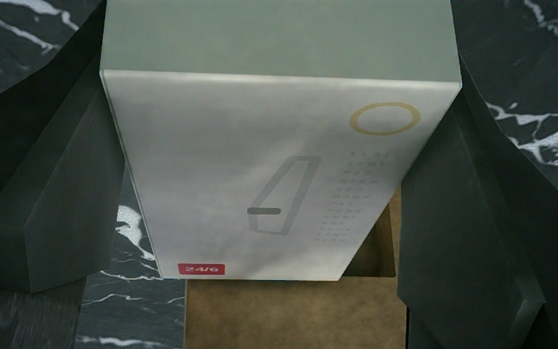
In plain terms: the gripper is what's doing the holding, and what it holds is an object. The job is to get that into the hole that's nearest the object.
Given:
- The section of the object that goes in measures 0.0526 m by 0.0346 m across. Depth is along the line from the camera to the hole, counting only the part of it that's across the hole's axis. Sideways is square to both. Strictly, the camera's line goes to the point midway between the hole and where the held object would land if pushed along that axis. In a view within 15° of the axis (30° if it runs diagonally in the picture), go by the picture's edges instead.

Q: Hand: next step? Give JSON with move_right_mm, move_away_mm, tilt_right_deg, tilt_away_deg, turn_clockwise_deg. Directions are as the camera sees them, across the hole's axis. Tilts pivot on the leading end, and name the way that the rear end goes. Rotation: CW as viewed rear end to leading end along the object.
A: {"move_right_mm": 16.0, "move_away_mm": 9.8, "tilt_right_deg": 3, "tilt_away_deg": 2, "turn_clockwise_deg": 0}
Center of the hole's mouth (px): [308, 220]
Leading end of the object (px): [250, 224]
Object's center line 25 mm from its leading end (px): [254, 193]
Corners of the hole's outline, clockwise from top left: [224, 165], [386, 172], [396, 277], [222, 273]
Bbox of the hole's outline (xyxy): [222, 165, 396, 277]
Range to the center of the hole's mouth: 21.0 cm
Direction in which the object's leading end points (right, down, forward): [-0.08, 0.40, 0.91]
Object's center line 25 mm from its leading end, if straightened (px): [260, 192]
